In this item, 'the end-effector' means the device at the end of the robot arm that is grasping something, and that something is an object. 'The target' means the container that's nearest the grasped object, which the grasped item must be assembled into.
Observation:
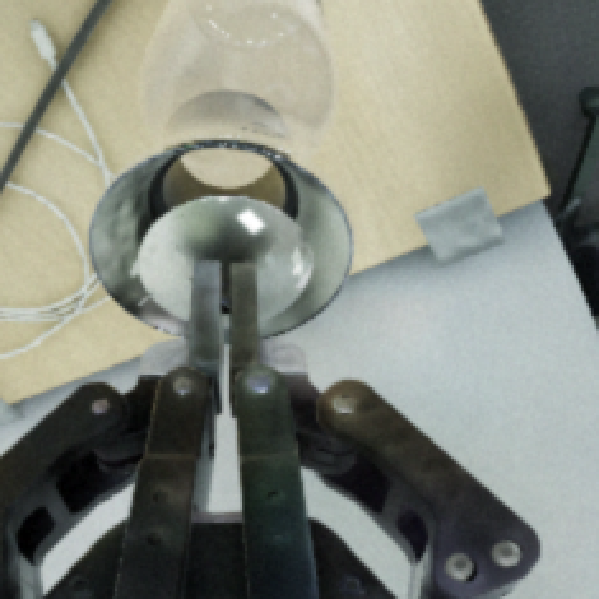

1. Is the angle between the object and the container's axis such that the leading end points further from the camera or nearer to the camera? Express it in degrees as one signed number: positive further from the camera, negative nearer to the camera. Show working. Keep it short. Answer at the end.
Leading end at (225, 251)
20 mm back along its center line: (225, 298)
If it were straight, that would be at (221, 299)
The difference has a component of 1.3 px nearer to the camera
At about 2.51 px/mm, that's 1.3 / 2.51 = 0.5 mm
Its tail end leans asin(0.5 / 20) = 1° that way, so its leading end points further from the camera
=> 1
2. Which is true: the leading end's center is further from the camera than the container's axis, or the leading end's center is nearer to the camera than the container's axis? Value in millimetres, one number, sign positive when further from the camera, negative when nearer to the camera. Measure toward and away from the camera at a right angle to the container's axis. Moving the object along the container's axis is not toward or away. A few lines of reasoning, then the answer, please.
Leading end at (225, 251), container at (221, 256)
Gap along the axis ≈ 2.3 mm
Pushed straight in, it lands at (225, 246)
Its miss has a component of 10.6 px nearer to the camera
Scale that way ≈ 2.45 px/mm
Offset = 10.6 / 2.45 = 4.3 mm
=> -4.3
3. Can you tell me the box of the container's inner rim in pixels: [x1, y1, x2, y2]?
[96, 148, 348, 340]
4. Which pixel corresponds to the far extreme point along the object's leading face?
(220, 303)
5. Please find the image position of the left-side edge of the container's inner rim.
(95, 246)
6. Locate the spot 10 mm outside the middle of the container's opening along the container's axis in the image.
(219, 279)
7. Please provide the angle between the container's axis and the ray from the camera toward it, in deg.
42
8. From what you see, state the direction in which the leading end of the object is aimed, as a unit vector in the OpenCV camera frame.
[0.01, -0.70, 0.72]
